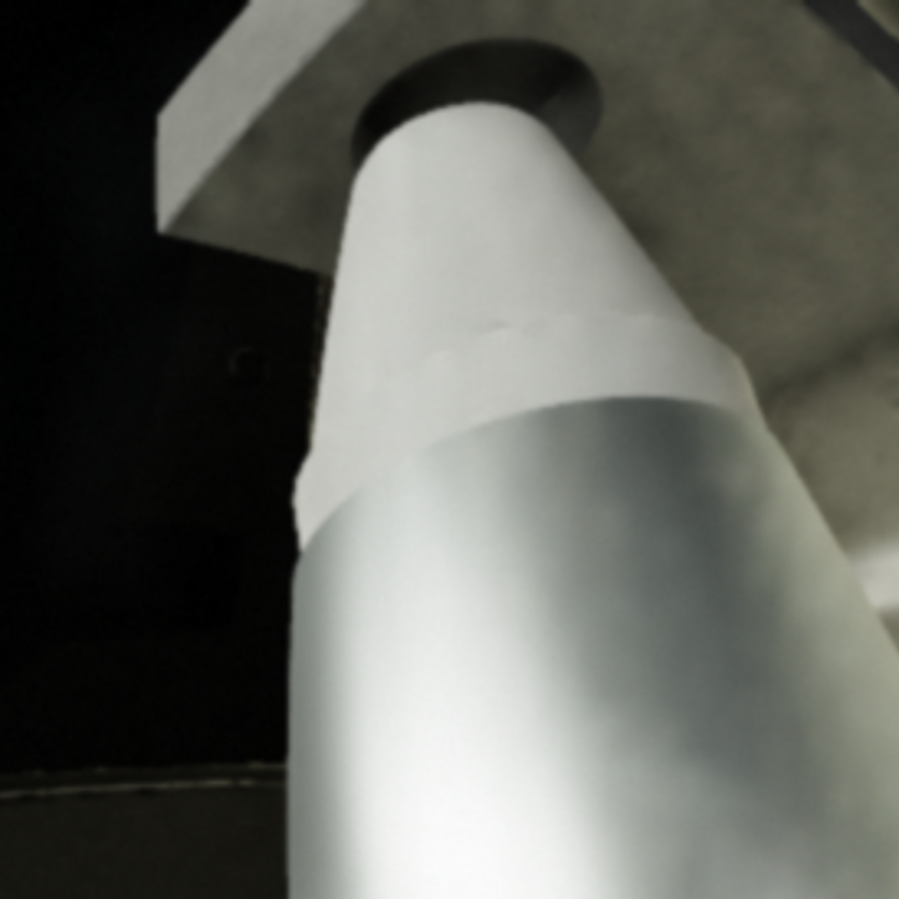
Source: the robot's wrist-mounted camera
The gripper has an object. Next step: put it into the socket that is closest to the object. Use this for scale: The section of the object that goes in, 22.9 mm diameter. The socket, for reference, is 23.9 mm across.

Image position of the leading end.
[452, 157]
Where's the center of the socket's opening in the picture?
[477, 129]
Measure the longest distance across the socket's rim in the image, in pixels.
259 px
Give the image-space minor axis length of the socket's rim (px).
163 px
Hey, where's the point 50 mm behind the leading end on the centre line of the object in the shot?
[556, 597]
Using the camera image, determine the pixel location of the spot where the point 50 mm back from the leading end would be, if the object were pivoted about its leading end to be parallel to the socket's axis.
[553, 583]
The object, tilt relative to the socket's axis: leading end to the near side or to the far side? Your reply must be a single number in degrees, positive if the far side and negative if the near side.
-3.1
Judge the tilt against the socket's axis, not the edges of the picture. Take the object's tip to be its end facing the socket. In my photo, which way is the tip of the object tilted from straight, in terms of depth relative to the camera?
Toward the camera
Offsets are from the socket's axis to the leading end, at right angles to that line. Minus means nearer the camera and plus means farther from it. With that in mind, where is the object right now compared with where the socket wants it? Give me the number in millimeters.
-2.9 mm
